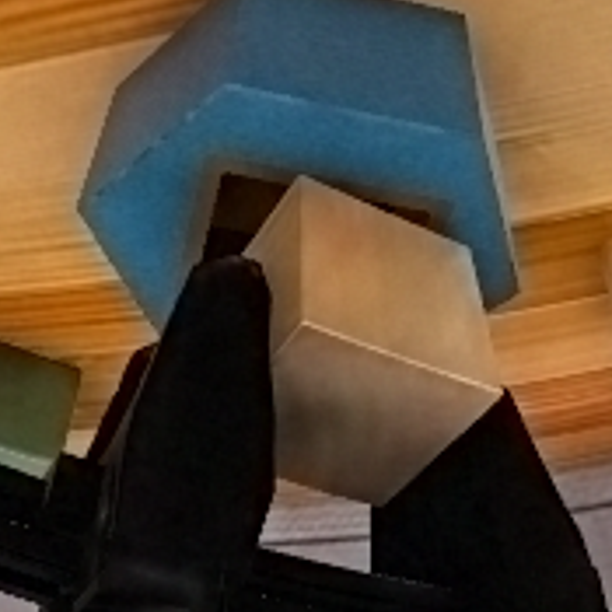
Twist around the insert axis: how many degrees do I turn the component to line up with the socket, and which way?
17°, counterclockwise
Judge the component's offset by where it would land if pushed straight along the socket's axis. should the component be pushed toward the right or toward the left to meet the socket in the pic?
toward the left
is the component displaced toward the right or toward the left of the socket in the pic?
toward the right
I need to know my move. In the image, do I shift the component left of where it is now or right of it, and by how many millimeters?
Left of it, 5.0 mm
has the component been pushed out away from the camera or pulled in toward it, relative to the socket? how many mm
pulled in toward the camera, 2.0 mm
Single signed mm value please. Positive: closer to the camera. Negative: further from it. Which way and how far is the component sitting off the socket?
2.0
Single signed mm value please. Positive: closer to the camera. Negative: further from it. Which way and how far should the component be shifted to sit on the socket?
-2.0
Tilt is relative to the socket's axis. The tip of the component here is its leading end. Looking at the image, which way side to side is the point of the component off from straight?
Left
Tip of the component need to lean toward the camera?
Yes
